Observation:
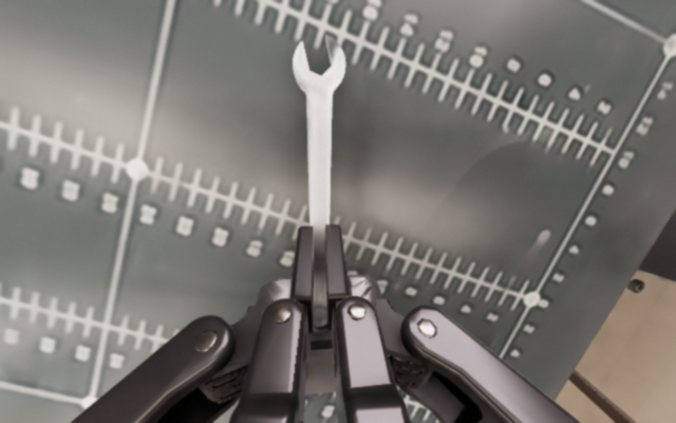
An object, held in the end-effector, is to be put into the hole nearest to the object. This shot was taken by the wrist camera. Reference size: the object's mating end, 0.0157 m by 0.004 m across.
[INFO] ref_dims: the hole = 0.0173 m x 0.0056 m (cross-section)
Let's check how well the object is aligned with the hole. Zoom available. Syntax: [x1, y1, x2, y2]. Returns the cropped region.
[230, 220, 400, 390]
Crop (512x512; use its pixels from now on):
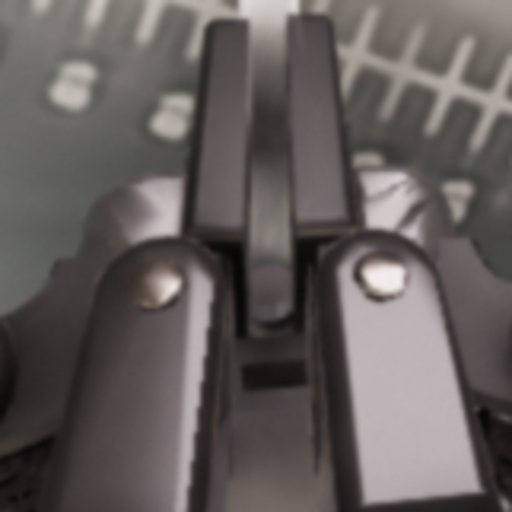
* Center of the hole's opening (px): (294, 373)
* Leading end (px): (268, 329)
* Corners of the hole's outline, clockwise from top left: (240, 364), (348, 355), (351, 382), (238, 392)
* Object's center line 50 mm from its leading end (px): (268, 41)
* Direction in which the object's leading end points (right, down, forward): [-0.02, 0.98, 0.20]
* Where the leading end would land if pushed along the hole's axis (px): (268, 338)
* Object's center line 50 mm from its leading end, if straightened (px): (245, 41)
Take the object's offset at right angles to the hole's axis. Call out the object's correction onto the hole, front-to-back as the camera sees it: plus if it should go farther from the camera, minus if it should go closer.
-8 mm
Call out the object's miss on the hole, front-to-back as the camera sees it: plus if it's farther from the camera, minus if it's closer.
+8 mm
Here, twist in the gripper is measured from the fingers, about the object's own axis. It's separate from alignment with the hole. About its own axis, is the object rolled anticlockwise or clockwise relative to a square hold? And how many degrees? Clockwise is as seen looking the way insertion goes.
Clockwise, 0.9 degrees
